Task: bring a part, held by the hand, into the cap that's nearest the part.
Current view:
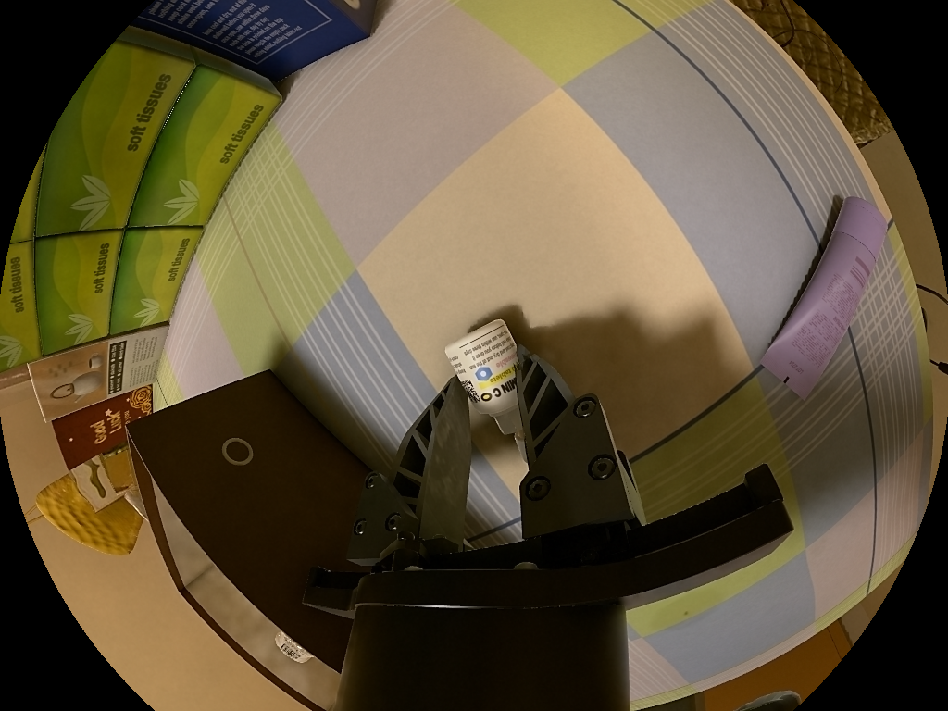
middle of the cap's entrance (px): x=538, y=428
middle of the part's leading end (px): x=519, y=424
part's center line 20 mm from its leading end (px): x=499, y=384
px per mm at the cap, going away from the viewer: 0.8
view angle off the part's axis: 72 deg
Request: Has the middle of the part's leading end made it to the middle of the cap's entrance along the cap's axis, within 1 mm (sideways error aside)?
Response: no
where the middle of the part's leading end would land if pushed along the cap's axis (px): x=522, y=435
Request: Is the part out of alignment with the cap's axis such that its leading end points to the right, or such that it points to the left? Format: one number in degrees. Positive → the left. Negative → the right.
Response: -8
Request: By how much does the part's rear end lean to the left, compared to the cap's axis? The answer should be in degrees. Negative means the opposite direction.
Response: 8
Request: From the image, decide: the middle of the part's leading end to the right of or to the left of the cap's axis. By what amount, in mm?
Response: 7.6 mm left
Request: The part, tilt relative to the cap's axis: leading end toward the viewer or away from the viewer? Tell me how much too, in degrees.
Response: 1 deg toward
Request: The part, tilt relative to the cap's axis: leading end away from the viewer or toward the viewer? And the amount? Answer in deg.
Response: 1 deg toward
